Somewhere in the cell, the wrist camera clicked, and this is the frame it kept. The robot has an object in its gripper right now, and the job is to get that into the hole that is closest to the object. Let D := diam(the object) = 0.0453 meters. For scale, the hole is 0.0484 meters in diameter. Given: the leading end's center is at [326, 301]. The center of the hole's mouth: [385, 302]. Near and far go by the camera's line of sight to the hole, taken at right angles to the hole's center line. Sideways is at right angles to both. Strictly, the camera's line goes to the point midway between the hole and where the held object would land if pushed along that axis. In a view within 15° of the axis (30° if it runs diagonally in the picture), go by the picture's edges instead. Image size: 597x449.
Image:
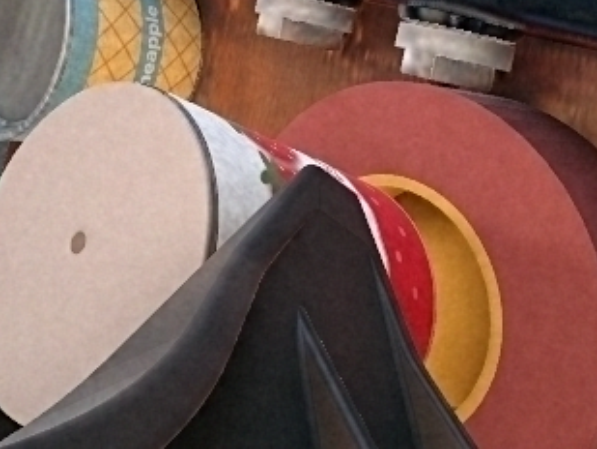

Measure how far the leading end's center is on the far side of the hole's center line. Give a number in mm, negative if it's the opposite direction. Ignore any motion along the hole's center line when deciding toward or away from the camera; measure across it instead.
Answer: -7
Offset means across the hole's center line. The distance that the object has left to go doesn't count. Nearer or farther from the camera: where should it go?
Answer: farther
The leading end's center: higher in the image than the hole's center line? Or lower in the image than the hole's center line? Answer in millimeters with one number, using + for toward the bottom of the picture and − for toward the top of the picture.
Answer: -2
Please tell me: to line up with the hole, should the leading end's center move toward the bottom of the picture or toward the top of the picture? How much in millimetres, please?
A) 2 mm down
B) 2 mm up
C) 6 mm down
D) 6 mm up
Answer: A
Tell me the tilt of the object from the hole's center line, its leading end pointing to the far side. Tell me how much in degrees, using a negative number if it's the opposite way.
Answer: +7
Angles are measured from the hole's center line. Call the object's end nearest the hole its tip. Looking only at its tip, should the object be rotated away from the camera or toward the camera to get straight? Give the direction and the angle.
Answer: Toward the camera, 7°
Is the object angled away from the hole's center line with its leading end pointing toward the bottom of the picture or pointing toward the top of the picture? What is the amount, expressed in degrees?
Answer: down, 12°
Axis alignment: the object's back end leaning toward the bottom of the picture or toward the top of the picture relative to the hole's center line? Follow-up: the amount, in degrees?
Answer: up, 12°
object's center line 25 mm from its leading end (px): [244, 282]
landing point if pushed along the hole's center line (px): [408, 287]
